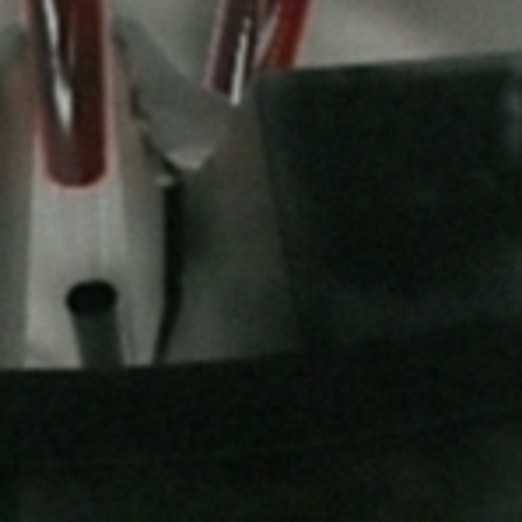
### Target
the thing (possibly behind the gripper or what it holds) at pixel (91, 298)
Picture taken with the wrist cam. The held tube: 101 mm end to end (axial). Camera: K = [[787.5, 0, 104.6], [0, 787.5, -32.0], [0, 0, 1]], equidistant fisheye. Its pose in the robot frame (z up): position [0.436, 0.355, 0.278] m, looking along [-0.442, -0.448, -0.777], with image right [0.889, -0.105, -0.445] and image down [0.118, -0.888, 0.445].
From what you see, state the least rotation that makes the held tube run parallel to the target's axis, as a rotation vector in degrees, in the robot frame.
[-4, 0, 7]
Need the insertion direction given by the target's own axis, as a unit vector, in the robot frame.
[0.00, -1.00, 0.00]
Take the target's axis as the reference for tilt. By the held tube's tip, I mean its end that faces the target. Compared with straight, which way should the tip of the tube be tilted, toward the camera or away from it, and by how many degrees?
Toward the camera, 7.8°
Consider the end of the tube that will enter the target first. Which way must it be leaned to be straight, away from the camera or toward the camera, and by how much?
Toward the camera, 7.8°
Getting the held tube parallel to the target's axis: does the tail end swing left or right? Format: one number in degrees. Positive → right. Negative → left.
-3.5
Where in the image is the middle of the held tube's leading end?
(84, 265)
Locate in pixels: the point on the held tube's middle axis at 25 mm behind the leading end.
(79, 199)
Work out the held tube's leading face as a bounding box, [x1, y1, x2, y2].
[62, 248, 106, 283]
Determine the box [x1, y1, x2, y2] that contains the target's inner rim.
[68, 280, 114, 316]
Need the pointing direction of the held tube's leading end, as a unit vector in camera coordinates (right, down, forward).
[0.02, 0.83, 0.56]
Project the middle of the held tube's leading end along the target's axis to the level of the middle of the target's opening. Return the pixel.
(91, 305)
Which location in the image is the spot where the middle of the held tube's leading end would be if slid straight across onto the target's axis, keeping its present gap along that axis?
(83, 258)
